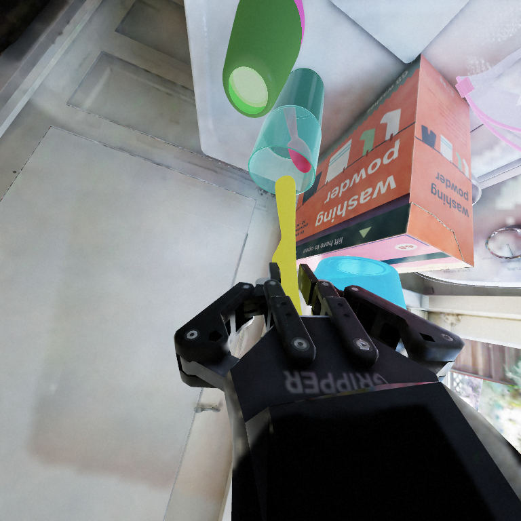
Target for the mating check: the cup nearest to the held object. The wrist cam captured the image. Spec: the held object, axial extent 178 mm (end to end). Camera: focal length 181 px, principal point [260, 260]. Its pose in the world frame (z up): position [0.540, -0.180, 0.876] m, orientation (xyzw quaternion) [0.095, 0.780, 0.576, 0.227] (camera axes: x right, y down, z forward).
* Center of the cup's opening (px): [280, 174]
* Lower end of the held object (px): [286, 175]
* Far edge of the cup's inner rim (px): [276, 193]
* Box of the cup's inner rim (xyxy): [249, 146, 314, 195]
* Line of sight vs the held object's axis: 41°
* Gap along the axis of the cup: 2 mm
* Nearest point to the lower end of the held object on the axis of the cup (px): [280, 175]
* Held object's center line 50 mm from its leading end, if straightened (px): [277, 210]
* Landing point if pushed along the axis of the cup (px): [286, 174]
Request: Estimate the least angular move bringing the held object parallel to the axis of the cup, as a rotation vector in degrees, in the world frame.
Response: [-4, 15, 0]
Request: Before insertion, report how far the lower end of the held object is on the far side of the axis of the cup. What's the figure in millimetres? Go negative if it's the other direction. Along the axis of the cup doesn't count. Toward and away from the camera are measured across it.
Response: -3
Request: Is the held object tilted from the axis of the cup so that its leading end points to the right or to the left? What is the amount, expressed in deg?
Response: Left, 11°
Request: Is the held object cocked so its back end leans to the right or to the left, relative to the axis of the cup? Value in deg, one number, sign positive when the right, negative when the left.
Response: 11
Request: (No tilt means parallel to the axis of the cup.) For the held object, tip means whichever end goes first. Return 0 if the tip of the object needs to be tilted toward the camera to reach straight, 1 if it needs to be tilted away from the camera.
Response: 0
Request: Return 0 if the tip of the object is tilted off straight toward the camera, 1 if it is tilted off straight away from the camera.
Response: 1
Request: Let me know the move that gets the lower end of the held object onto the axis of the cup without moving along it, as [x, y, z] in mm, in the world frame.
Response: [7.6, -1.1, 0.0]
